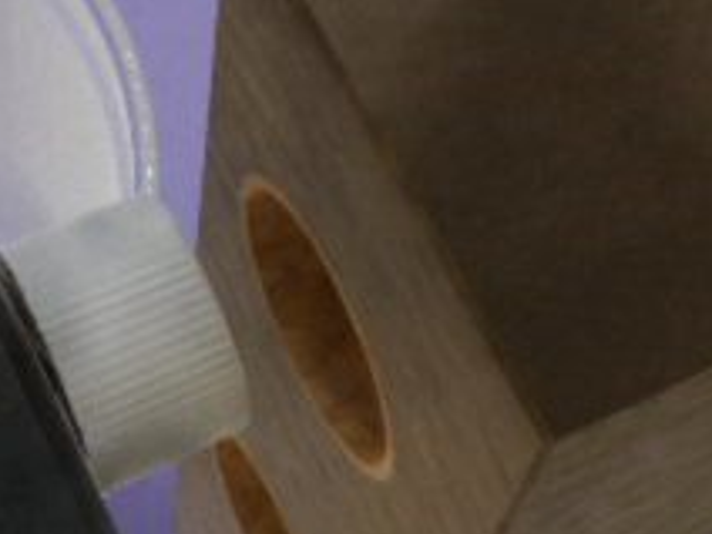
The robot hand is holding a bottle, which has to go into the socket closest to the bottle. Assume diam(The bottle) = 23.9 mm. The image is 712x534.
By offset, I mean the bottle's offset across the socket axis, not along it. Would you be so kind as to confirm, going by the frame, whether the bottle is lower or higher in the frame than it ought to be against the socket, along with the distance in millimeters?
Higher, 5.3 mm
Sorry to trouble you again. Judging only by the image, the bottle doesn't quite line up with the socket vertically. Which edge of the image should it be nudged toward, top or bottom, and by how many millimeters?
Bottom, 5.3 mm
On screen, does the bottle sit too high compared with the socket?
Yes
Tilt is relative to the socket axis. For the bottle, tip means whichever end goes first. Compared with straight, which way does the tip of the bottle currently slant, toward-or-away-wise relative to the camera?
Toward the camera
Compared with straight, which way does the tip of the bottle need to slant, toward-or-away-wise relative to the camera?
Away from the camera
